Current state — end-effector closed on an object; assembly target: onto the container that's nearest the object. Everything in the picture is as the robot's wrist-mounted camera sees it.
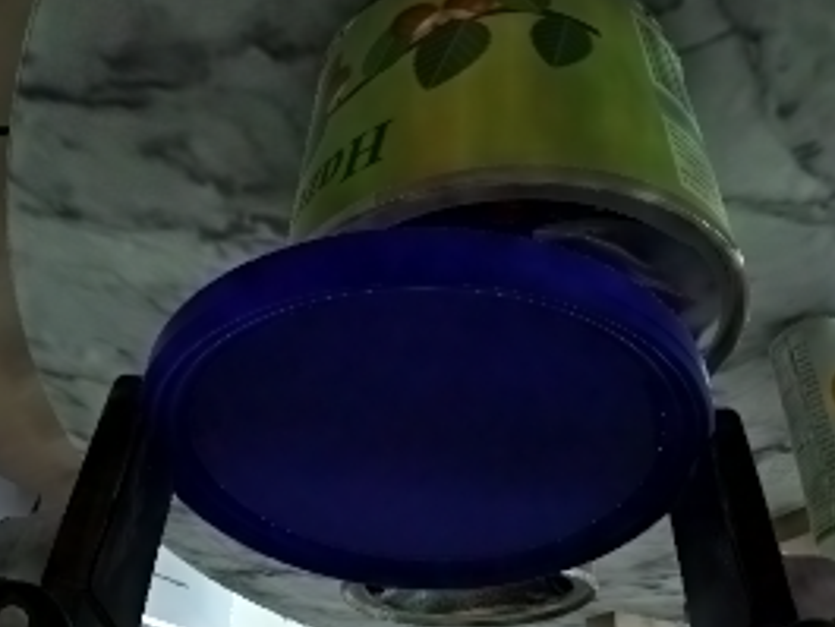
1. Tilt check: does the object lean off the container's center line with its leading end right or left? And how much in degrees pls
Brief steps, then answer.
Leading end at [425, 436]
10 mm back along its center line: [423, 491]
If it were straight, that would be at [423, 495]
The difference has a component of 0.7 px right
At about 6.86 px/mm, that's 0.7 / 6.86 = 0.1 mm
Its back end leans asin(0.1 / 10) = 1° that way, so its leading end points left
Answer: left, 1°

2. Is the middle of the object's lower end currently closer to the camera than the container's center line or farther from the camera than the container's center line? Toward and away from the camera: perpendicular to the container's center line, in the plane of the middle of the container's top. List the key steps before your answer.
Leading end at [425, 436], container at [513, 347]
Gap along the axis ≈ 20.3 mm
Pushed straight on, it lands at [428, 329]
Its miss has a component of 18.9 px closer to the camera
Scale that way ≈ 3.21 px/mm
Offset = 18.9 / 3.21 = 5.9 mm
Answer: closer

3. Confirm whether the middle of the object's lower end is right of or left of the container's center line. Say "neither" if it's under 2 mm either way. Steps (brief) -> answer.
Leading end at [425, 436], container at [513, 347]
Gap along the axis ≈ 20.3 mm
Pushed straight on, it lands at [428, 329]
Its miss has a component of 85.1 px left
Scale that way ≈ 5.88 px/mm
Offset = 85.1 / 5.88 = 14.5 mm
Answer: left

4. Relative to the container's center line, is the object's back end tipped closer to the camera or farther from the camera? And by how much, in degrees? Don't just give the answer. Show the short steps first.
If it were straight, the object would be seen about 63° from end-on
It's seen about 55° from end-on
Its back end leans 63 - 55 = 8° closer to the camera, so its leading end points farther from the camera
Answer: closer, 8°
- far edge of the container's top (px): [506, 451]
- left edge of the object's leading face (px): [154, 426]
